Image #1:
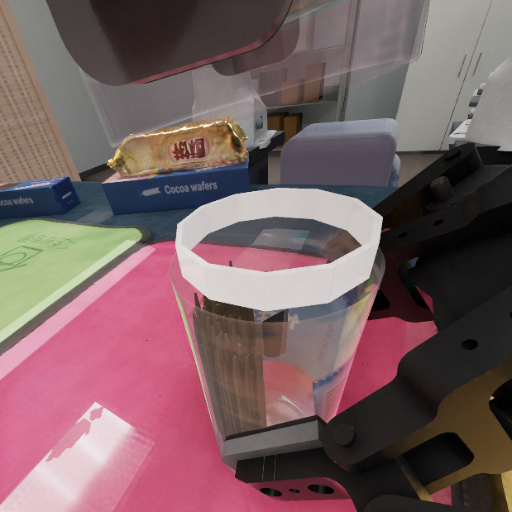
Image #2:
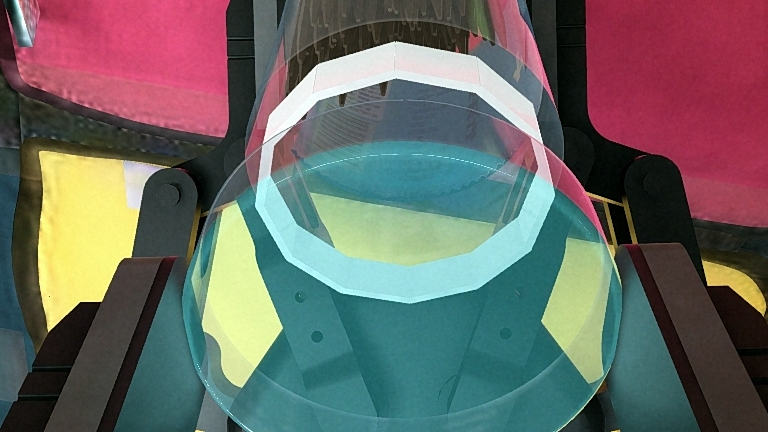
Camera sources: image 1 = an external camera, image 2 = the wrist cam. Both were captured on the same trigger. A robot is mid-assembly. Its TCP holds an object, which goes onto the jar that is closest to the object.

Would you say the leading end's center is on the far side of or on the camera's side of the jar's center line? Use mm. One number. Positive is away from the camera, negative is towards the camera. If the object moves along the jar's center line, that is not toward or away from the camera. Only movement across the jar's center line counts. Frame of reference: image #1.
0.4

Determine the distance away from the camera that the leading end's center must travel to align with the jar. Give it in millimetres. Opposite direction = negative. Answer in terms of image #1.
-0.4

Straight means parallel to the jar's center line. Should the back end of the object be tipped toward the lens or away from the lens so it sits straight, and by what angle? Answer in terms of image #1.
Toward the lens, 2°

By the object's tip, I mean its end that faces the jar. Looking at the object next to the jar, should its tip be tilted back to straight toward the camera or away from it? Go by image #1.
Its tip should be tilted back away from the camera.

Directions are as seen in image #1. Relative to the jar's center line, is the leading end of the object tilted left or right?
Right

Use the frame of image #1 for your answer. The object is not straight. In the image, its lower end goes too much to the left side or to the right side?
right

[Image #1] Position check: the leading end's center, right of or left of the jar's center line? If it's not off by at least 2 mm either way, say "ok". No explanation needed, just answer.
Left

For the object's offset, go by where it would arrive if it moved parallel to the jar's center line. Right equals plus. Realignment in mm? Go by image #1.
4.7 mm

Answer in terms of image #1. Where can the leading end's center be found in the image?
(247, 105)

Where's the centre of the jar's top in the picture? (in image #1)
(272, 220)

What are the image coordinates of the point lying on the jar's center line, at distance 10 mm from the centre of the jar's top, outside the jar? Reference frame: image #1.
(272, 175)

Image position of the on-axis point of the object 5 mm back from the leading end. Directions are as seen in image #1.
(243, 72)

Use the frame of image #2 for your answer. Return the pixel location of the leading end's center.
(401, 280)

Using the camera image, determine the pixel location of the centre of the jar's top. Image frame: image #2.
(403, 201)

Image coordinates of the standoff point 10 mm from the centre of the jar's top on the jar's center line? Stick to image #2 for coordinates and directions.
(403, 243)

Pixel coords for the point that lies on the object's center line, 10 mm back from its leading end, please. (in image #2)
(401, 330)

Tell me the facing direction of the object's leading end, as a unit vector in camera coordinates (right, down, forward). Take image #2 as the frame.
[0.01, -0.55, 0.84]

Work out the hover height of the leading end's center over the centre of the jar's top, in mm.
22.8

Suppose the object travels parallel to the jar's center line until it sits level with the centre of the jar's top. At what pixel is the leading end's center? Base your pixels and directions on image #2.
(401, 178)

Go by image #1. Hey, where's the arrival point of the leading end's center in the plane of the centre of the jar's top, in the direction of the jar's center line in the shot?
(252, 221)

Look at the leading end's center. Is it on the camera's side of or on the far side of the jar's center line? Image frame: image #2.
Camera's side
